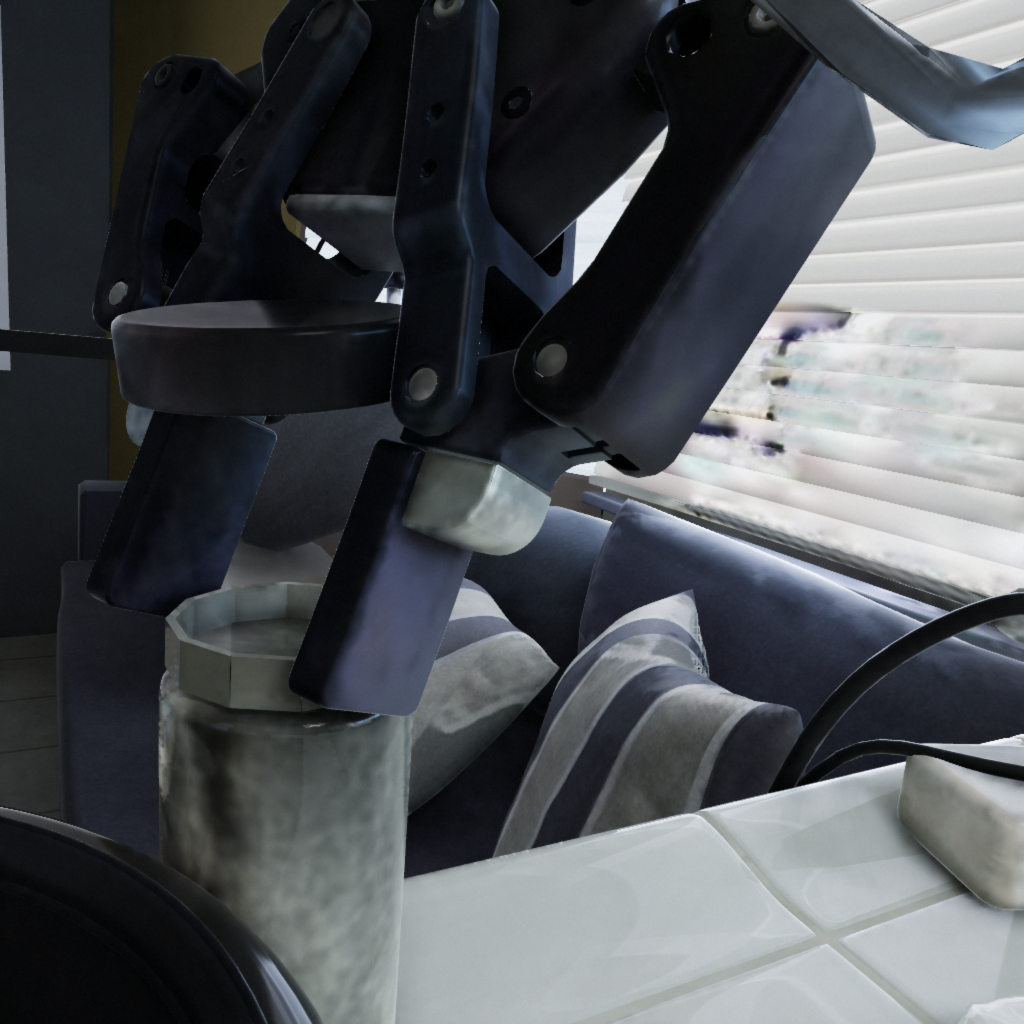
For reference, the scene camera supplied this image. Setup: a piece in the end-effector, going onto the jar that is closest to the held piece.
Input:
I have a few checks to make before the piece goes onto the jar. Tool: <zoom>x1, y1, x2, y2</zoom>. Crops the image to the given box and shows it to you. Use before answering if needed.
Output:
<zoom>40, 180, 540, 680</zoom>
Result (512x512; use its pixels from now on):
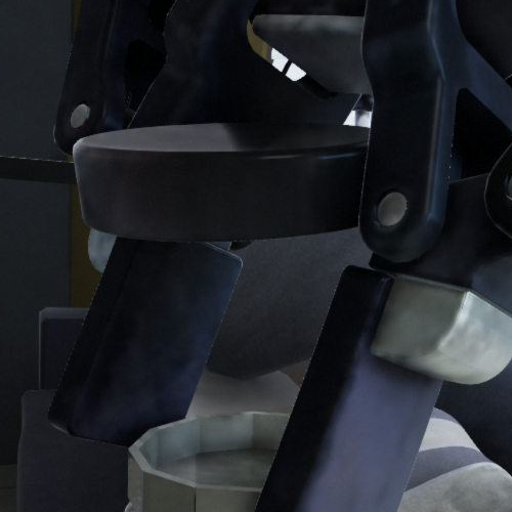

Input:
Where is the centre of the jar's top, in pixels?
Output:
[259, 446]

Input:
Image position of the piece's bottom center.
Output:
[246, 210]

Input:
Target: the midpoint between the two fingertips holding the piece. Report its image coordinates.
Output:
[201, 495]

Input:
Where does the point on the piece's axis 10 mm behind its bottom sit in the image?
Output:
[240, 142]

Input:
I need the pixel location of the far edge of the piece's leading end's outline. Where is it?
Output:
[247, 187]

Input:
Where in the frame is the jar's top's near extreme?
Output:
[259, 492]

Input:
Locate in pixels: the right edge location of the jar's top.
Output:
[380, 447]

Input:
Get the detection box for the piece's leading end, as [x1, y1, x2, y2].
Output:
[83, 187, 396, 243]

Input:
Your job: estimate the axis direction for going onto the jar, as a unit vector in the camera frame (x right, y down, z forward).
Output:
[-0.09, 0.98, 0.20]

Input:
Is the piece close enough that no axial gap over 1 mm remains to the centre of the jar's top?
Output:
no

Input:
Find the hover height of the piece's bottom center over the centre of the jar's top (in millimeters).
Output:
37.1

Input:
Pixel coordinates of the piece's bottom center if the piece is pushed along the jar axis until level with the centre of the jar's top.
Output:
[238, 448]

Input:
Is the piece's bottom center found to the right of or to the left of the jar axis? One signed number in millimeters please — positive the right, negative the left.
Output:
-3.2

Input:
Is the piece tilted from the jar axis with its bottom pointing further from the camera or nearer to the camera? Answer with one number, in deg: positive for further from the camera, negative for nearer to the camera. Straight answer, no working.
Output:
6

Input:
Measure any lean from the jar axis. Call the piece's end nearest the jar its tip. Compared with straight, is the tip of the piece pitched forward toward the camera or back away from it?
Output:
The tip is pitched back away from the camera.

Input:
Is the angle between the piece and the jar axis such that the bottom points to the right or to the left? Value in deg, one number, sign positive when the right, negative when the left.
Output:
7

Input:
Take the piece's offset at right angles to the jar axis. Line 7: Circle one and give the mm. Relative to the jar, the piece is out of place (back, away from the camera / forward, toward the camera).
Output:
Forward, toward the camera, 0.8 mm

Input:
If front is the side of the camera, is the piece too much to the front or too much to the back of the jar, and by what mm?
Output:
Too much to the front, 0.8 mm.
